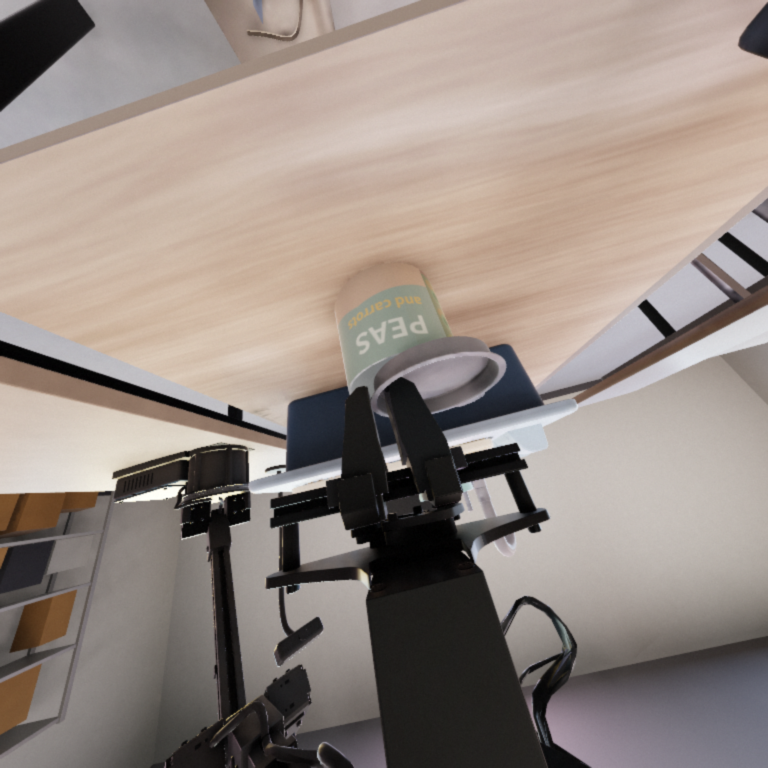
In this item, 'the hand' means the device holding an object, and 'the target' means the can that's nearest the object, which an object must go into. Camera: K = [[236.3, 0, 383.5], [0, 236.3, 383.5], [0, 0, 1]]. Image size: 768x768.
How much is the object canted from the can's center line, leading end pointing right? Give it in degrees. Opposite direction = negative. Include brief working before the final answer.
Leading end at (430, 374)
10 mm back along its center line: (436, 391)
If it were straight, that would be at (436, 391)
The difference has a component of 0.0 px right
At about 2.06 px/mm, that's 0.0 / 2.06 = 0.0 mm
Its rear end leans asin(0.0 / 10) = 0° that way
Answer: 0
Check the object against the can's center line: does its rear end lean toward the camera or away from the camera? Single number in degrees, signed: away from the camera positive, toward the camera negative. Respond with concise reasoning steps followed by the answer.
If it were straight, the object would be seen about 67° from end-on
It's seen about 64° from end-on
Its rear end leans 67 - 64 = 3° toward the camera, so its leading end points away from the camera
Answer: -3
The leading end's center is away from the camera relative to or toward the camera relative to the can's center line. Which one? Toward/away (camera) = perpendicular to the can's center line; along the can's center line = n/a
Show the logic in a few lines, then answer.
Leading end at (430, 374), can at (406, 381)
Gap along the axis ≈ 2.3 mm
Pushed straight in, it lands at (429, 370)
Its miss has a component of 3.9 px toward the camera
Scale that way ≈ 0.77 px/mm
Offset = 3.9 / 0.77 = 5.1 mm
Answer: toward
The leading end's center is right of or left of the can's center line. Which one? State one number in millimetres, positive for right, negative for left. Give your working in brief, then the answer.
Leading end at (430, 374), can at (406, 381)
Gap along the axis ≈ 2.3 mm
Pushed straight in, it lands at (429, 370)
Its miss has a component of 24.9 px right
Scale that way ≈ 1.91 px/mm
Offset = 24.9 / 1.91 = 13.0 mm
Answer: 13.0
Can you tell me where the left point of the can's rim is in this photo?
(354, 398)
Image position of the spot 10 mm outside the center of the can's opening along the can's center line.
(411, 398)
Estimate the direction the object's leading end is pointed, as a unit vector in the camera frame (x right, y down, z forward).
[-0.21, -0.87, 0.45]
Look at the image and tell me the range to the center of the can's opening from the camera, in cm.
12.9 cm
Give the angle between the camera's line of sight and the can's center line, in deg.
66°
